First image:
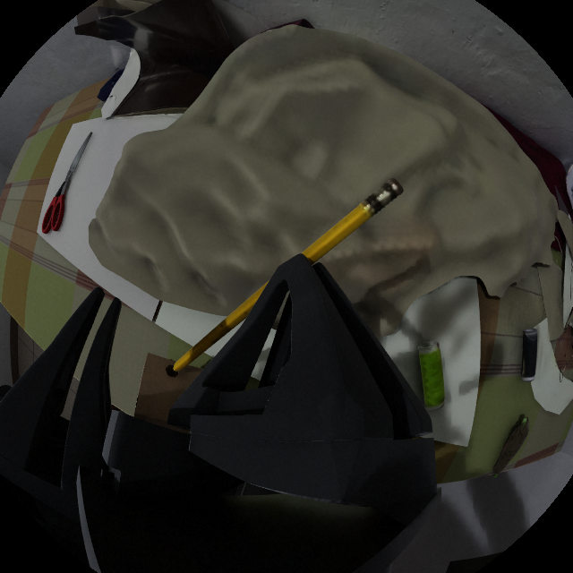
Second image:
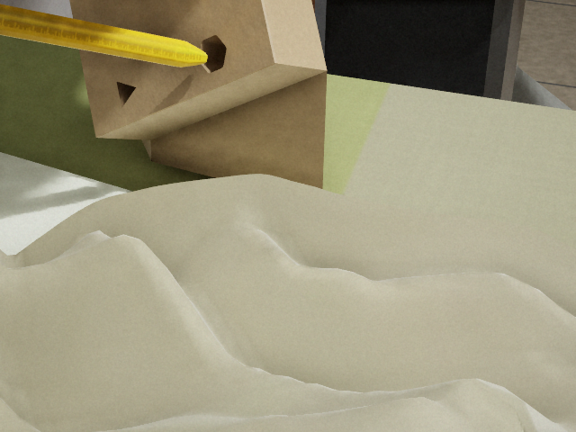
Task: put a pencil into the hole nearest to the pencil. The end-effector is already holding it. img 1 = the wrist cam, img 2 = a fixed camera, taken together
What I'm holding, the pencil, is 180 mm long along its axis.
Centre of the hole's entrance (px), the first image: [172, 370]
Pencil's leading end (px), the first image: [174, 369]
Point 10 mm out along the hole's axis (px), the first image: [175, 363]
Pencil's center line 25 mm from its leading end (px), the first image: [189, 356]
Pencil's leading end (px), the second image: [205, 58]
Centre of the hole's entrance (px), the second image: [212, 54]
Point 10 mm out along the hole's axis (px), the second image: [190, 50]
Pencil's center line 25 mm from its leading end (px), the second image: [134, 44]
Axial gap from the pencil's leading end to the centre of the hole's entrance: 1.7 mm
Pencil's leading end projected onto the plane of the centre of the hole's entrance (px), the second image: [208, 59]
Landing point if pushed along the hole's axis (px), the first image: [174, 370]

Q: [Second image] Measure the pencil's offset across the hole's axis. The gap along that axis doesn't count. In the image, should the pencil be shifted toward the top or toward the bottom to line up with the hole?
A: Toward the top

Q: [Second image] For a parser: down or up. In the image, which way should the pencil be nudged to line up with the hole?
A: up

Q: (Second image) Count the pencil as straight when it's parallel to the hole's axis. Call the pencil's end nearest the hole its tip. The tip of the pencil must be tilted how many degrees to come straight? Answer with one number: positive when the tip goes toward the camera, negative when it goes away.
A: -14°

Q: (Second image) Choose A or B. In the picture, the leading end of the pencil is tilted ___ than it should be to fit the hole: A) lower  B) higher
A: A
